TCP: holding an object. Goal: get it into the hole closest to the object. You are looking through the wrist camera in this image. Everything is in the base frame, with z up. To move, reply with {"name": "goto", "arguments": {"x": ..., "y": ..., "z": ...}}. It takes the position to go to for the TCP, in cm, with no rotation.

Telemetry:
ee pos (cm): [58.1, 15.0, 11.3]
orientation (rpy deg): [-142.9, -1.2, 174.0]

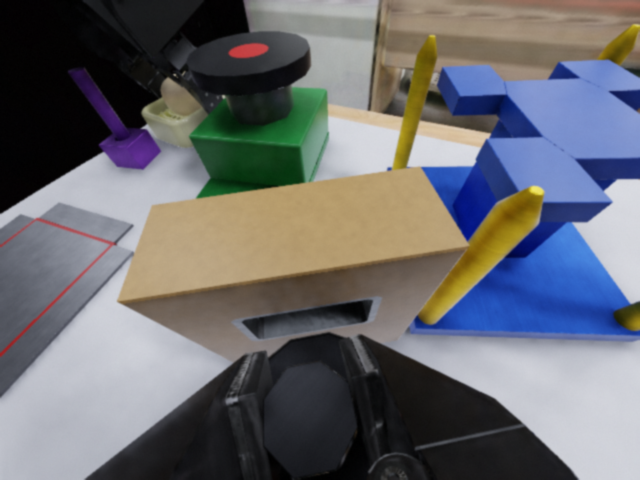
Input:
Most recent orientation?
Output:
[-142.9, -1.2, 174.0]
